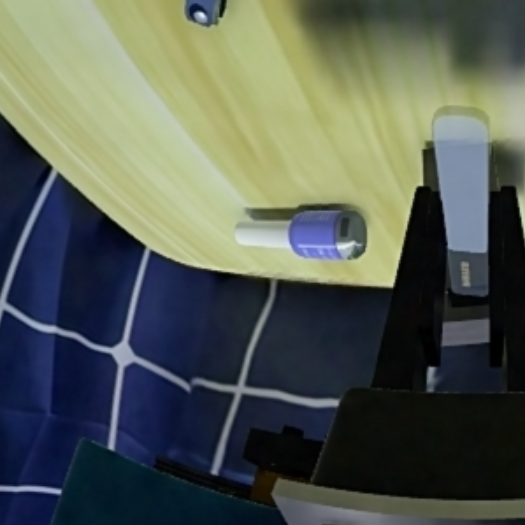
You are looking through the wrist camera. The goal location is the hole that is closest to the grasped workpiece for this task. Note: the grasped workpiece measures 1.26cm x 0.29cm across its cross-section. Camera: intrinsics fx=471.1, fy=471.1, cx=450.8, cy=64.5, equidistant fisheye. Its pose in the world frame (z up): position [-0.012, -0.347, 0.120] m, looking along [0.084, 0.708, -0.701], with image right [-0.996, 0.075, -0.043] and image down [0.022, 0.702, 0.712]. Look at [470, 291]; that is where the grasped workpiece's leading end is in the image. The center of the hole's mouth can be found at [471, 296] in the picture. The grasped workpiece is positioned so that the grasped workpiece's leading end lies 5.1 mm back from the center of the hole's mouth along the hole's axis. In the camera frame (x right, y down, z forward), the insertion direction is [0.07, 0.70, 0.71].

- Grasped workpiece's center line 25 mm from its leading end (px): [468, 259]
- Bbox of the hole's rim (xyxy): [446, 283, 496, 308]
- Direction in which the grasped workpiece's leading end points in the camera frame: [0.05, 0.79, 0.61]
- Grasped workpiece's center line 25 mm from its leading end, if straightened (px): [467, 268]
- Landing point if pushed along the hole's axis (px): [471, 295]
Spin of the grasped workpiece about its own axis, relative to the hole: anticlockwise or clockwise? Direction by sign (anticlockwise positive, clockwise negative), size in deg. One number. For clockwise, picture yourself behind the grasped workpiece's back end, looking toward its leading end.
-12
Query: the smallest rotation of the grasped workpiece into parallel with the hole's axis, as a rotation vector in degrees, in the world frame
[-8, 0, 1]
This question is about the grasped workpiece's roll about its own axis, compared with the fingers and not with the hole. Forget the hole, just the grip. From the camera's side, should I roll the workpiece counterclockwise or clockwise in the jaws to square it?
counterclockwise
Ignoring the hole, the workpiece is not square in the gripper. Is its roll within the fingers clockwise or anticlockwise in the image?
Clockwise
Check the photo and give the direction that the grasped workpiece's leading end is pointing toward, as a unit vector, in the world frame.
[0.01, 0.99, 0.13]
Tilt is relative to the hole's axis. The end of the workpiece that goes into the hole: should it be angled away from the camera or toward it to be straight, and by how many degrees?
Away from the camera, 7°
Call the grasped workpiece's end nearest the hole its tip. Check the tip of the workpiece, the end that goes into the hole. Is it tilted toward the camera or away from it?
Toward the camera
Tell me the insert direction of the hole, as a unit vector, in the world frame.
[0.00, 1.00, 0.00]
